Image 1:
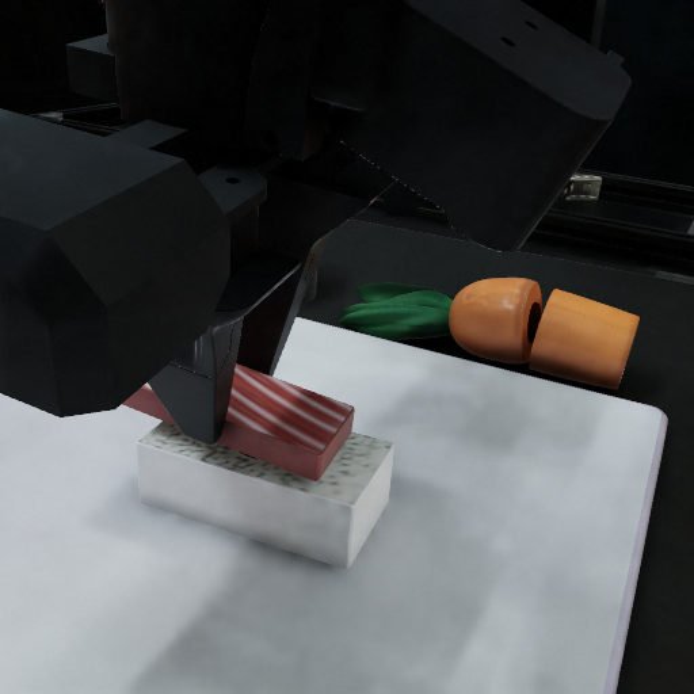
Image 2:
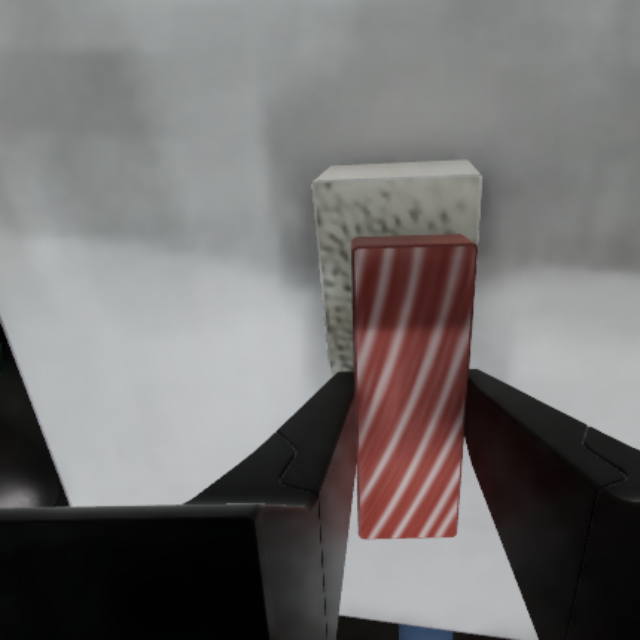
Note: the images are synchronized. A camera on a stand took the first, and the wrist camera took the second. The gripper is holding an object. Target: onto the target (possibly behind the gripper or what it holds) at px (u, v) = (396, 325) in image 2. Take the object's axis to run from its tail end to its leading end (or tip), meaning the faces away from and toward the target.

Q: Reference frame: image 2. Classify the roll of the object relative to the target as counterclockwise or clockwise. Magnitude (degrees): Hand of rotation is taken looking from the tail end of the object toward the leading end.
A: clockwise, 1°
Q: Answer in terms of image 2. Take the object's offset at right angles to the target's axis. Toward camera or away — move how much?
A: 14.0 mm toward the camera.
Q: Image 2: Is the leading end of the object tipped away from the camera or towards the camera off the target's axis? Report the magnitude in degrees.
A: away, 6°
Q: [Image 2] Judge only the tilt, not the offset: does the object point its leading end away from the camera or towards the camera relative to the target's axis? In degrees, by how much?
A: away, 6°
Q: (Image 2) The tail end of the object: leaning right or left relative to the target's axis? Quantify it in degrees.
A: right, 8°
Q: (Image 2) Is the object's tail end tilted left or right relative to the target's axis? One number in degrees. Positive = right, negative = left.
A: 8
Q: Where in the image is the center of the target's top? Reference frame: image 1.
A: [268, 440]
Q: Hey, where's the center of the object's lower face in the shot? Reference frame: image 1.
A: [224, 415]
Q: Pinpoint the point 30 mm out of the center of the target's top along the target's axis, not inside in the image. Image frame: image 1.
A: [270, 351]
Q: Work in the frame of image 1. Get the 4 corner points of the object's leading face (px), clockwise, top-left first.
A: [96, 397], [145, 356], [352, 434], [317, 485]
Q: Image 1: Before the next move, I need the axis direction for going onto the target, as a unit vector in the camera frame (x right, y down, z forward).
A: [-0.07, 0.90, 0.43]
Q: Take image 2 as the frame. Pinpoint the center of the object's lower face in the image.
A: [404, 386]
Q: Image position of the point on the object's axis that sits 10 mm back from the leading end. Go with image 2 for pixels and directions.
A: [410, 408]
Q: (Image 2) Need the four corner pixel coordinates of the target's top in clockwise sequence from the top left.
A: [309, 179], [484, 172], [465, 440], [333, 434]
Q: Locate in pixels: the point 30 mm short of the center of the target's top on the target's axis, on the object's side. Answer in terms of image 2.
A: [392, 399]
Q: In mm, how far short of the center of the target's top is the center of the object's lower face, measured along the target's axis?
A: 5.7 mm
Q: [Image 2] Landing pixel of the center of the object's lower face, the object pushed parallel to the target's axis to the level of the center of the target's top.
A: [405, 373]
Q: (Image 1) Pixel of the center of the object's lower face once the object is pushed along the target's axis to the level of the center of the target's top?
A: [224, 431]
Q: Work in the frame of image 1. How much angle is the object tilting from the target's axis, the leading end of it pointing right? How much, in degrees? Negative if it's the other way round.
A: -1
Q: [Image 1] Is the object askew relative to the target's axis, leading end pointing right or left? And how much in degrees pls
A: left, 1°
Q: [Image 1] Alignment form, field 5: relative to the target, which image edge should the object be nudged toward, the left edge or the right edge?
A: Right edge
